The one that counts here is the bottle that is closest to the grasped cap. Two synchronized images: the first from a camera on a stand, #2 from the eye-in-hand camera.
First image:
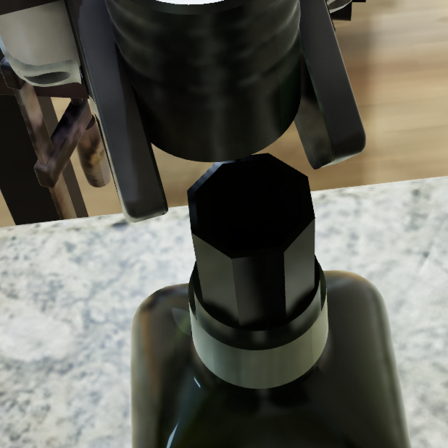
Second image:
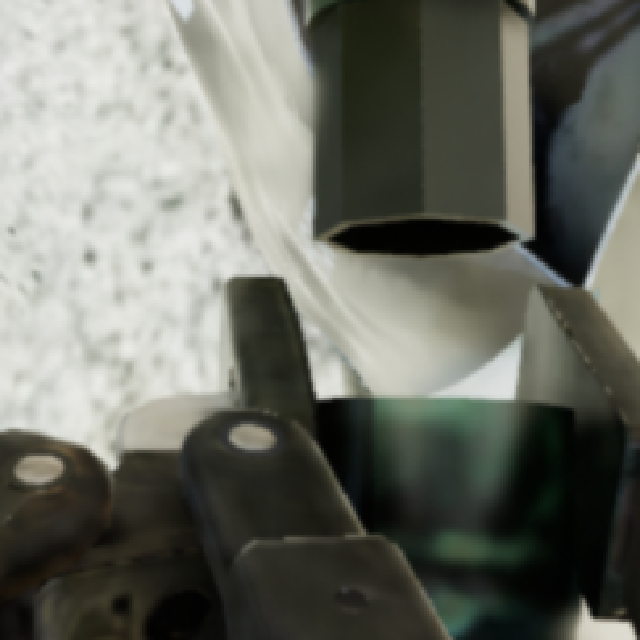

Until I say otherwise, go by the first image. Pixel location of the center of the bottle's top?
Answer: (250, 204)

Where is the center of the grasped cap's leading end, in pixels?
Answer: (215, 93)

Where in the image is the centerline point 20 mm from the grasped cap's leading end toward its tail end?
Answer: (205, 11)

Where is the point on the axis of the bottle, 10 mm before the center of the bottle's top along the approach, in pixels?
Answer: (247, 172)

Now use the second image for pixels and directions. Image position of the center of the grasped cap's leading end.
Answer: (426, 409)

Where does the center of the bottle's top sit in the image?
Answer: (422, 238)

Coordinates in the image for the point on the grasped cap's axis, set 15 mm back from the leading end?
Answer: (428, 552)

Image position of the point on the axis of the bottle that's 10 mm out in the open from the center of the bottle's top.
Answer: (423, 322)

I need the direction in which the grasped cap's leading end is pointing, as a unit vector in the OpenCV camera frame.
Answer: [0.03, -0.98, 0.21]

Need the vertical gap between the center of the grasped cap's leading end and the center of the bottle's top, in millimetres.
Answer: 21.1 mm

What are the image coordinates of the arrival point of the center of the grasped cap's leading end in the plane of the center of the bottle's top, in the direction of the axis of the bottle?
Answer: (423, 218)

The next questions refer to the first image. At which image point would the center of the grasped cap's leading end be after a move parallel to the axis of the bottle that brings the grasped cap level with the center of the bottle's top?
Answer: (223, 165)

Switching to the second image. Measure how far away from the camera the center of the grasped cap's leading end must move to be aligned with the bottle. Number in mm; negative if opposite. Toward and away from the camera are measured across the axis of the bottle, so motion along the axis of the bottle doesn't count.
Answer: 10.8

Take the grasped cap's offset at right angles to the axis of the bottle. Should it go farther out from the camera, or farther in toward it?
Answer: Farther out from the camera, 10.8 mm.

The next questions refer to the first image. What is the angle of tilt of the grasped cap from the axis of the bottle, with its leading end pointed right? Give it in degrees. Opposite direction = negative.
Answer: 0
